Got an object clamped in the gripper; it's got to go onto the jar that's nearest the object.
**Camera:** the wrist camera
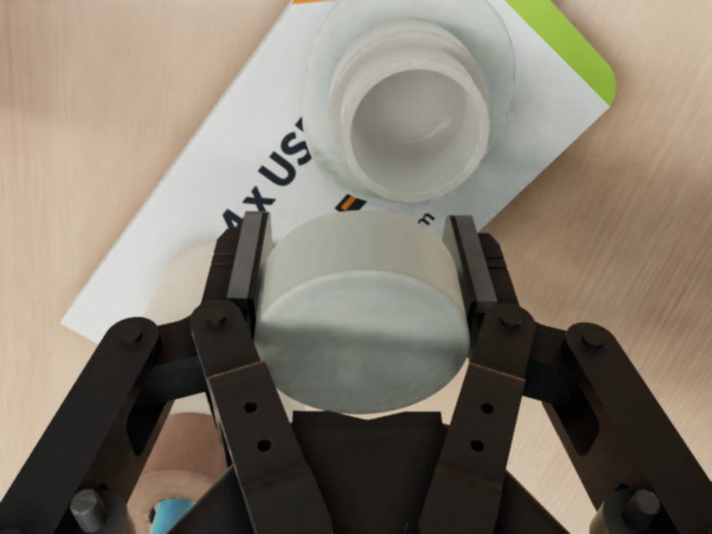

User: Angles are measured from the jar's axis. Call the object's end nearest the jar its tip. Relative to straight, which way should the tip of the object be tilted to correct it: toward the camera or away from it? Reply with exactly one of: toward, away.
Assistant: away
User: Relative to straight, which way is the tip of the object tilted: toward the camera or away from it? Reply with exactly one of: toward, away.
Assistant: toward
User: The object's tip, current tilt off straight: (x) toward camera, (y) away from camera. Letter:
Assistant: x
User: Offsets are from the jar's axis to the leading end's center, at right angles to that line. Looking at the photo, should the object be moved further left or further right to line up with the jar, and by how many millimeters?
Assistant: Further right, 22 mm
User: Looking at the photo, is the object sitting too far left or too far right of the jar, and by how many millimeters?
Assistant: Too far left, 22 mm
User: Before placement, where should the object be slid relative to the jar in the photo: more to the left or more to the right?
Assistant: It should be slid more to the right.
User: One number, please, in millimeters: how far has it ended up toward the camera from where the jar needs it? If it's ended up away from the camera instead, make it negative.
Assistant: -28 mm
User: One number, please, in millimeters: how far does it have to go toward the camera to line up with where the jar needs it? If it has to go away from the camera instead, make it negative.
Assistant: +28 mm
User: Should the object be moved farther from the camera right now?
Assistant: No
